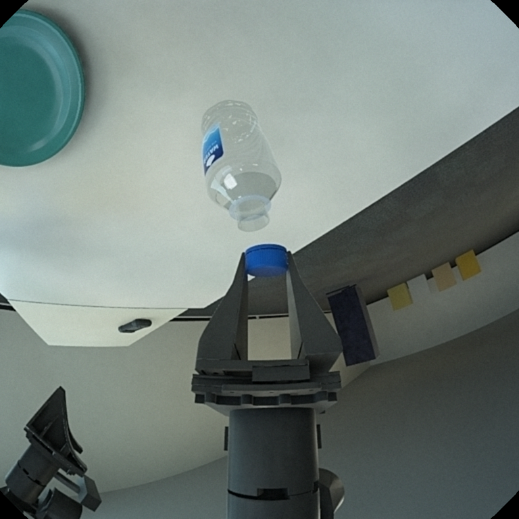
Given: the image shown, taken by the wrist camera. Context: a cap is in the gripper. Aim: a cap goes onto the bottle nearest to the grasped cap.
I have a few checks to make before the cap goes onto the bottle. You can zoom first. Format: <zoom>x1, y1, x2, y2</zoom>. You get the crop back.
<zoom>220, 200, 320, 300</zoom>
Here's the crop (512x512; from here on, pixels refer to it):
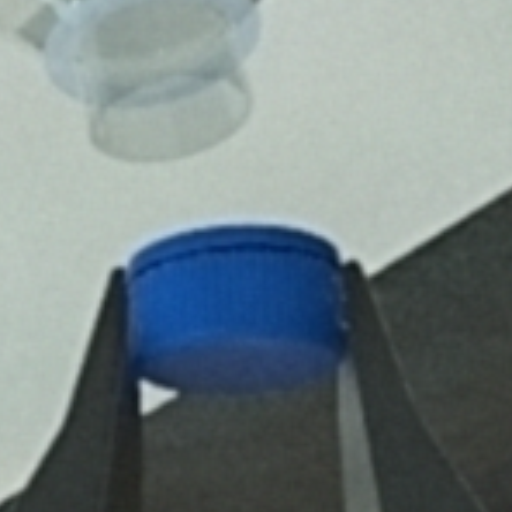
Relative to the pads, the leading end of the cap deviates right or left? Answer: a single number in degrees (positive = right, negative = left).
-2
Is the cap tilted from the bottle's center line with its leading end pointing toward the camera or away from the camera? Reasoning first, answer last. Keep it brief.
If it were straight, the cap would be seen about 66° from end-on
It's seen about 69° from end-on
Its back end leans 69 - 66 = 3° away from the camera, so its leading end points toward the camera
Answer: toward
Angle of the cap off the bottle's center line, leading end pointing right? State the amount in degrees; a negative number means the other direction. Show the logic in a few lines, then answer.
Leading end at (233, 264)
10 mm back along its center line: (237, 333)
If it were straight, that would be at (249, 330)
The difference has a component of 12.2 px left
At about 7.31 px/mm, that's 12.2 / 7.31 = 1.7 mm
Its back end leans asin(1.7 / 10) = 10° that way, so its leading end points right
Answer: 10
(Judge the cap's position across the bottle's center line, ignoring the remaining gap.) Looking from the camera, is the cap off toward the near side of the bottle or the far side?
Far side
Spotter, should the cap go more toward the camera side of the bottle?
Yes
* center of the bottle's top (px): (171, 118)
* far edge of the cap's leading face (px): (241, 300)
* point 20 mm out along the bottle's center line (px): (201, 244)
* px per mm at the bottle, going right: 7.1
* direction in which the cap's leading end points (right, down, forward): [-0.05, -0.94, 0.33]
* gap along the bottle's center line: 19.9 mm
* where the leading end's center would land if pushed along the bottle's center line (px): (203, 144)
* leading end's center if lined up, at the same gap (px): (201, 243)
